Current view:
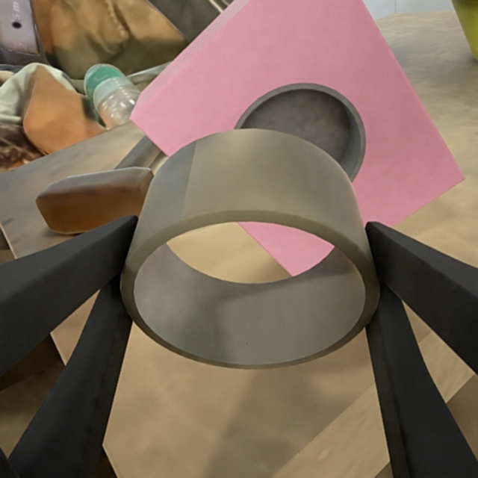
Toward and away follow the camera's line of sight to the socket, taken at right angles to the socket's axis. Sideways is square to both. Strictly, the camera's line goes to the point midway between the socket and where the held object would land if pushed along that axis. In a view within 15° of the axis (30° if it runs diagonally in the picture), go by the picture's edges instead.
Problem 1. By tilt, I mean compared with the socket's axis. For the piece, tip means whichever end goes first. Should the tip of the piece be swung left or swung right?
It should be swung left.
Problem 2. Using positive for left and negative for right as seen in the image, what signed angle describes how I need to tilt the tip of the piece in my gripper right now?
9°
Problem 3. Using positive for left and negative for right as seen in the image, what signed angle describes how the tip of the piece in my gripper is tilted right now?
-9°
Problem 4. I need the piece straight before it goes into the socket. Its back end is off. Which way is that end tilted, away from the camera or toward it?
Away from the camera.
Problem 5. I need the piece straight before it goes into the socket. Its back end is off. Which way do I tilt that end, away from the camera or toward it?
Toward the camera.
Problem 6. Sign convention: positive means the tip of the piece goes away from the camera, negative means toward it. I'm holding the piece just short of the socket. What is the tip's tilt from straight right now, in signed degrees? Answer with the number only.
-7
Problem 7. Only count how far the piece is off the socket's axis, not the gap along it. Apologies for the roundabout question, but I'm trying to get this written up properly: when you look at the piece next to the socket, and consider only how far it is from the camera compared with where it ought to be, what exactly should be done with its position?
Move it farther from the camera
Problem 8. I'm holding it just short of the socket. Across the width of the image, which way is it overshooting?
To the left.
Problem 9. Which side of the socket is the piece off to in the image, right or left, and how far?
Left, 22.1 mm
